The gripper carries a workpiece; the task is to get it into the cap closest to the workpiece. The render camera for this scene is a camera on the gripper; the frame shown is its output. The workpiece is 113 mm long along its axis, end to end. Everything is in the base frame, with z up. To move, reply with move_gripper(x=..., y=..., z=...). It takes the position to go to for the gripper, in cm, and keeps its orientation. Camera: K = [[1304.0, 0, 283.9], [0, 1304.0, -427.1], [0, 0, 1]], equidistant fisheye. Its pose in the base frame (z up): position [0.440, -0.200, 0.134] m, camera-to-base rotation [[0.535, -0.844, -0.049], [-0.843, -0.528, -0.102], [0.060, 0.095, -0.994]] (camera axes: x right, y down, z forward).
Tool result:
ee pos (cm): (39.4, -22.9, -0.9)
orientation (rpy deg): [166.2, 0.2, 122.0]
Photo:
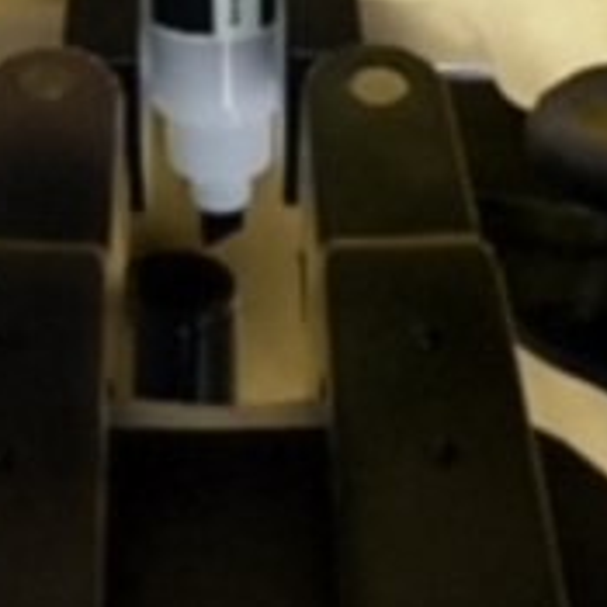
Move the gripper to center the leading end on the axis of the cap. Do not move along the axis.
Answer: move_gripper(x=39.2, y=-22.5, z=-1.4)

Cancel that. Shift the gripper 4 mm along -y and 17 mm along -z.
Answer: move_gripper(x=39.4, y=-23.3, z=-2.6)
